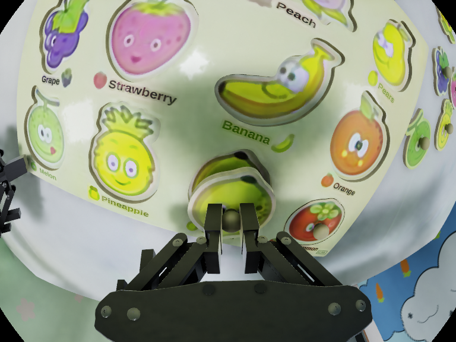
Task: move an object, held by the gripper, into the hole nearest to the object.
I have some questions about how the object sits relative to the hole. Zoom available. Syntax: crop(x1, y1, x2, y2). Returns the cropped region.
crop(170, 80, 360, 270)
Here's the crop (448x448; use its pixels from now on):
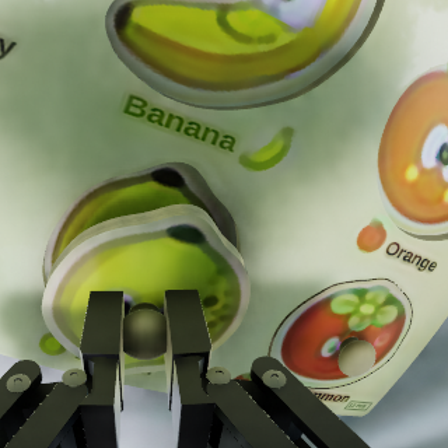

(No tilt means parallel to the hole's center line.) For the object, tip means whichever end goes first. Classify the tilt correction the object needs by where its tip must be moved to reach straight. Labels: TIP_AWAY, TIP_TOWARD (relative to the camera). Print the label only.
TIP_AWAY

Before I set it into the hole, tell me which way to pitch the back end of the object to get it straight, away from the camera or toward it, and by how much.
Toward the camera by 9.0°

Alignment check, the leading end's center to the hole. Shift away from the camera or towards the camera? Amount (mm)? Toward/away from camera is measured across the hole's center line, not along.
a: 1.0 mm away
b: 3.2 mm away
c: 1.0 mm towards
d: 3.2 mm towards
d

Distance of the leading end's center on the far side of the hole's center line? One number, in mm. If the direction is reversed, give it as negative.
3.2

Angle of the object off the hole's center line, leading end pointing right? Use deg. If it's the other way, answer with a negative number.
3.8

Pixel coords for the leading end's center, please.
(145, 300)

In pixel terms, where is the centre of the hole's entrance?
(143, 270)

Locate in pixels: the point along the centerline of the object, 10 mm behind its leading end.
(146, 332)

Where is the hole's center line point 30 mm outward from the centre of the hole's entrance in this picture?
(153, 354)

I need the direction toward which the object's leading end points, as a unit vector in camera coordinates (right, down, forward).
[-0.01, -0.58, 0.81]

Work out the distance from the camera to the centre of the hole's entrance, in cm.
10.9 cm

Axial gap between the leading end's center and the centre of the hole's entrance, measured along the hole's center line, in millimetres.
8.1 mm

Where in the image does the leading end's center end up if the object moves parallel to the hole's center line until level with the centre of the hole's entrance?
(143, 281)

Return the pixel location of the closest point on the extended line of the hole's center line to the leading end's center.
(145, 289)
